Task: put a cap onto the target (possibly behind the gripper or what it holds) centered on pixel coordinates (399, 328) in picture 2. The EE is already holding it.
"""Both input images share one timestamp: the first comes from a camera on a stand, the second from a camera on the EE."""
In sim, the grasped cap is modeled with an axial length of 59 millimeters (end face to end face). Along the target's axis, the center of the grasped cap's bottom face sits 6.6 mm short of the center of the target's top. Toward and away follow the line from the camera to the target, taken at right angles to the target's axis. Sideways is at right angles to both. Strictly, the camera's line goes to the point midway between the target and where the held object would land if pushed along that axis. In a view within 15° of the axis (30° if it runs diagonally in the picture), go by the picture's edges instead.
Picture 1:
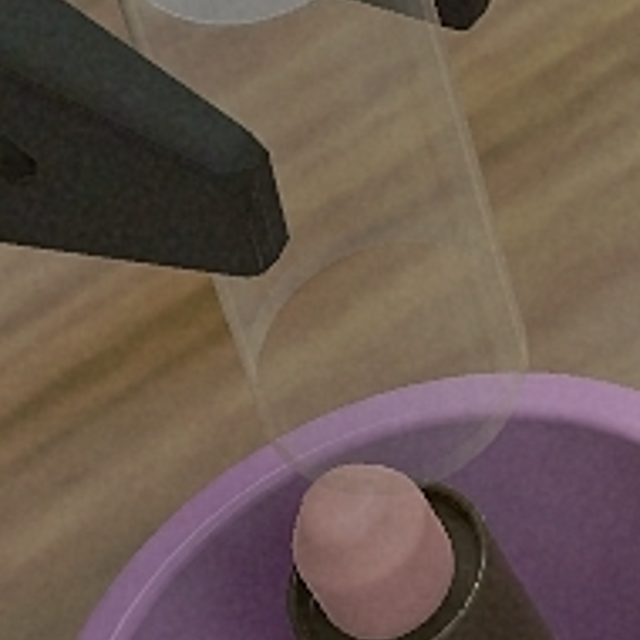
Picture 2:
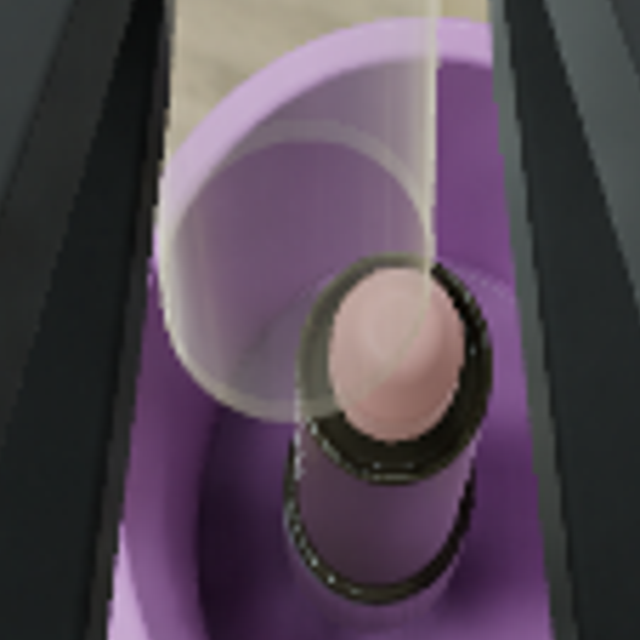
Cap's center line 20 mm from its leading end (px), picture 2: (296, 110)
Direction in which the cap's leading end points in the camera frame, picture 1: [0.09, 0.45, 0.89]
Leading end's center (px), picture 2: (298, 270)
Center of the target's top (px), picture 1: (338, 498)
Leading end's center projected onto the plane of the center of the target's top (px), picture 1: (423, 418)
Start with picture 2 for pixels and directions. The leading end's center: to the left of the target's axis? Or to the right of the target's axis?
Left
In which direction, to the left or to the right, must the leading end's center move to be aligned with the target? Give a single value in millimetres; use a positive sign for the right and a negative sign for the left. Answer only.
+8
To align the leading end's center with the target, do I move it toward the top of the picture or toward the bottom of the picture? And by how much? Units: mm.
2 mm down
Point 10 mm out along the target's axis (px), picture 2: (406, 290)
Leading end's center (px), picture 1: (391, 367)
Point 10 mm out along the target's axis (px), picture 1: (287, 421)
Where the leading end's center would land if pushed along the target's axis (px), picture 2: (297, 296)
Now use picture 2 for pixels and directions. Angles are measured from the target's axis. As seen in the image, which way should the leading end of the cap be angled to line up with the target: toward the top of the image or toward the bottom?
top
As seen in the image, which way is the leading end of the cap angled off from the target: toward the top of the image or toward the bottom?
bottom
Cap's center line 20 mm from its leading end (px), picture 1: (344, 223)
